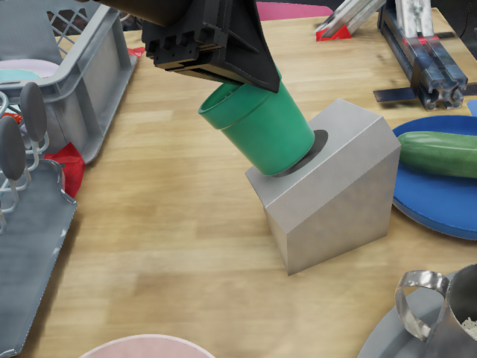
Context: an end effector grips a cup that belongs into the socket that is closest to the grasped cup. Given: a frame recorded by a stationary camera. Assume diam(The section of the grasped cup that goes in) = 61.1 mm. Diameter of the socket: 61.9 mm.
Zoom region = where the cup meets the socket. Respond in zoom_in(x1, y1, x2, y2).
zoom_in(220, 10, 400, 190)
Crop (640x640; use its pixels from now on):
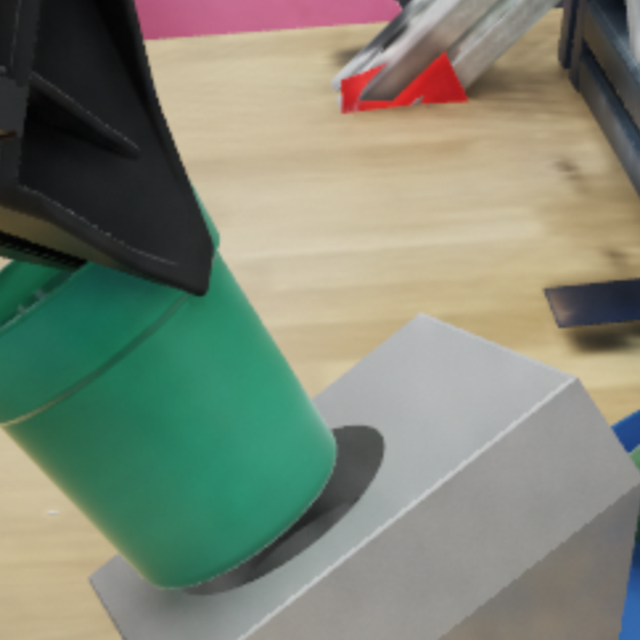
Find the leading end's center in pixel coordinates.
[245, 517]
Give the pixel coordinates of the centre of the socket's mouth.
[276, 508]
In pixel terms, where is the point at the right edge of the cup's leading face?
[335, 447]
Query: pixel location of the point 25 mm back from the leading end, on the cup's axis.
[186, 440]
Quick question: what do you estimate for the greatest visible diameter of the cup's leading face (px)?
226 px
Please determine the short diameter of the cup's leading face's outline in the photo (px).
76 px
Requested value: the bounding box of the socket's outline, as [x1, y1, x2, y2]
[173, 425, 384, 595]
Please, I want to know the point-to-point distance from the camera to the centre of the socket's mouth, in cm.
41.6 cm
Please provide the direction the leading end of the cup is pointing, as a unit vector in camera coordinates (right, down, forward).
[0.61, 0.73, 0.31]
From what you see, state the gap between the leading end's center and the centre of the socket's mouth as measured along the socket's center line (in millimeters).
0.9 mm
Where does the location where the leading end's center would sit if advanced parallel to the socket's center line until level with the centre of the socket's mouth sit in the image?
[247, 519]
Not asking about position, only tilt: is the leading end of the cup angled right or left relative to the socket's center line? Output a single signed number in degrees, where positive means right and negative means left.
0
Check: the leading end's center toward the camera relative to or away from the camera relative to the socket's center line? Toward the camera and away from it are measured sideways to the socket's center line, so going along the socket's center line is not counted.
away
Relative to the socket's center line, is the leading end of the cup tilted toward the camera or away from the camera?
toward
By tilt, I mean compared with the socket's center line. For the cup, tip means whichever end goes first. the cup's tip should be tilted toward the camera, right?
no
